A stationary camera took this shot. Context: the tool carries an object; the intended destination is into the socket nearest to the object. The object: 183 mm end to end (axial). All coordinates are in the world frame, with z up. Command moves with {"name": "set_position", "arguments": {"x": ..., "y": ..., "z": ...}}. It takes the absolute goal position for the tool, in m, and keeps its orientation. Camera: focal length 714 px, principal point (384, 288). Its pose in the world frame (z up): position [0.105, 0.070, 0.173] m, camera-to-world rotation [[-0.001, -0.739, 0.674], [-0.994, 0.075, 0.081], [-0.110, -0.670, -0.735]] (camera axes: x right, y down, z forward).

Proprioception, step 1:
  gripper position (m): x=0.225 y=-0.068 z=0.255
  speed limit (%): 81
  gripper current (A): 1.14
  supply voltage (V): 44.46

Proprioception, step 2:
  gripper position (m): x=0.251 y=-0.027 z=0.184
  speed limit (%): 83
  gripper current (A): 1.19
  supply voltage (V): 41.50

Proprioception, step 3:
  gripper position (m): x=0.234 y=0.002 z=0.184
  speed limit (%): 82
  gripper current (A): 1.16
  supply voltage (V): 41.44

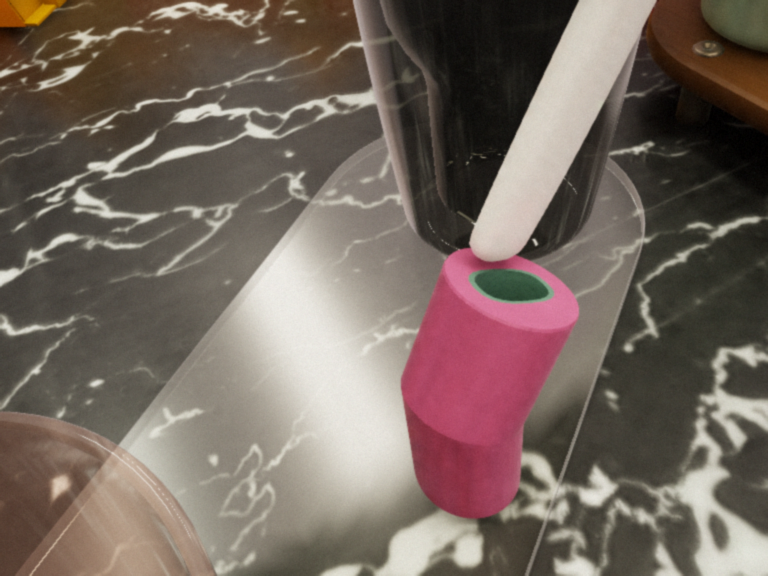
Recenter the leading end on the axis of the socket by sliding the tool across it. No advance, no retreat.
{"name": "set_position", "arguments": {"x": 0.228, "y": -0.003, "z": 0.184}}

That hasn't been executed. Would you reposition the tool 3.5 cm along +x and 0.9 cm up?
{"name": "set_position", "arguments": {"x": 0.269, "y": 0.002, "z": 0.193}}
